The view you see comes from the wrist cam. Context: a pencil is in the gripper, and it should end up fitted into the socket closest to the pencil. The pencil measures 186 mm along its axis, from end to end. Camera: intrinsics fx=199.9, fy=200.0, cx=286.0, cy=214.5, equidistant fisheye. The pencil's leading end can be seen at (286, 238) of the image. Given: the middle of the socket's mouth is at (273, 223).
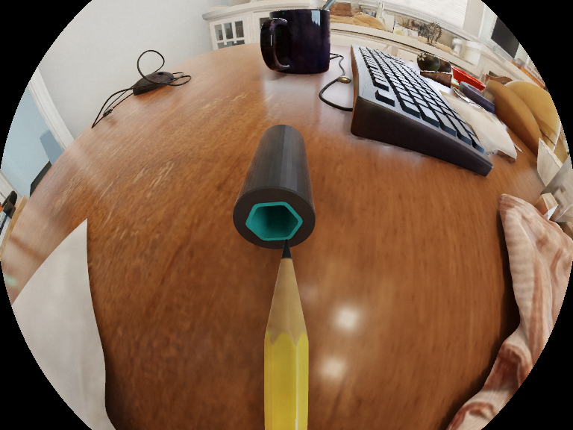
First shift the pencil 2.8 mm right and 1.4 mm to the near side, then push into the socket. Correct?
No. That move goes the wrong way. Tilt the pencil's tail end 2° left and 20° to the near side, pivoting on its leading end. Move the pencil 2.8 mm left and 1.4 mm to the near side. Then slide it straight in.
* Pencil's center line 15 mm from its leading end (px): (286, 315)
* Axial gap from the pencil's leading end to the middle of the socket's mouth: 2.9 mm
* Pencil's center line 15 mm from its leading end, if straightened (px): (284, 310)
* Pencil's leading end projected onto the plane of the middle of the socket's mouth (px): (286, 228)
